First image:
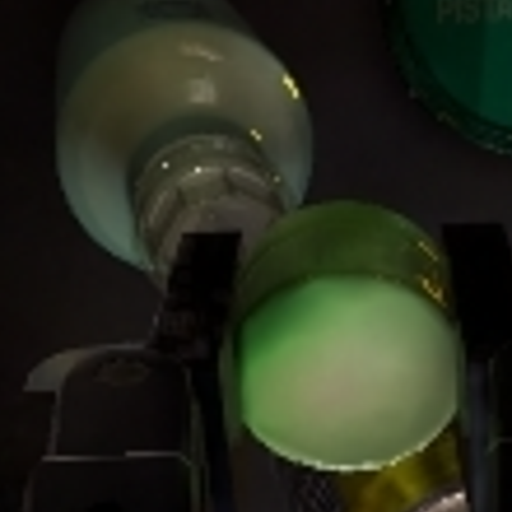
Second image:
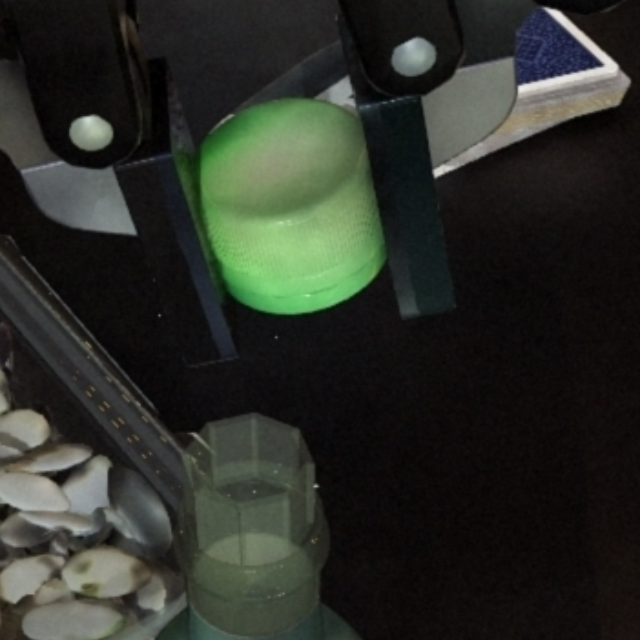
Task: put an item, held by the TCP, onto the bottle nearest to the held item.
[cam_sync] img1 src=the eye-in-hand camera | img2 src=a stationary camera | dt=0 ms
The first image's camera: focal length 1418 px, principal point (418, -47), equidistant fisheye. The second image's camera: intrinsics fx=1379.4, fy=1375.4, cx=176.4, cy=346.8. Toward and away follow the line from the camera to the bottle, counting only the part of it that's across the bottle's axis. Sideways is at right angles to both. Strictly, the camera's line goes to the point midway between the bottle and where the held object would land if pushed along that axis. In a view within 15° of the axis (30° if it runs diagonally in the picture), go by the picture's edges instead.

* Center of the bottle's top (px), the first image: (229, 263)
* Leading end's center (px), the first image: (343, 300)
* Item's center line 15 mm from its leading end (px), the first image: (346, 363)
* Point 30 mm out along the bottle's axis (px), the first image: (260, 341)
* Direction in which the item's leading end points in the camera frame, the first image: [-0.07, -0.21, 0.97]
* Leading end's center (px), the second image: (302, 248)
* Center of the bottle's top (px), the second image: (247, 459)
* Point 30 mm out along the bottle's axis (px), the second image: (240, 315)
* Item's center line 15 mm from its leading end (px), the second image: (282, 171)
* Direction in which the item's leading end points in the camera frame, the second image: [0.25, 0.64, 0.73]
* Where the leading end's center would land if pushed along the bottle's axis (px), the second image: (303, 427)
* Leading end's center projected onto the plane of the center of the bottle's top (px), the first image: (292, 213)

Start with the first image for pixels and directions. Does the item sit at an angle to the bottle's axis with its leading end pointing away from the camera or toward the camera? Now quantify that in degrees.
Toward, 2°

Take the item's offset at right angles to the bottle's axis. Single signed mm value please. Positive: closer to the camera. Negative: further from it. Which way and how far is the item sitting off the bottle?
2.7

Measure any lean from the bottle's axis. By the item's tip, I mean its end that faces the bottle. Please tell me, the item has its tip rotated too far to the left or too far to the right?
Too far to the right.

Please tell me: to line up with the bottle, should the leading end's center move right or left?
Left

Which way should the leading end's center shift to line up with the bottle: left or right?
Left
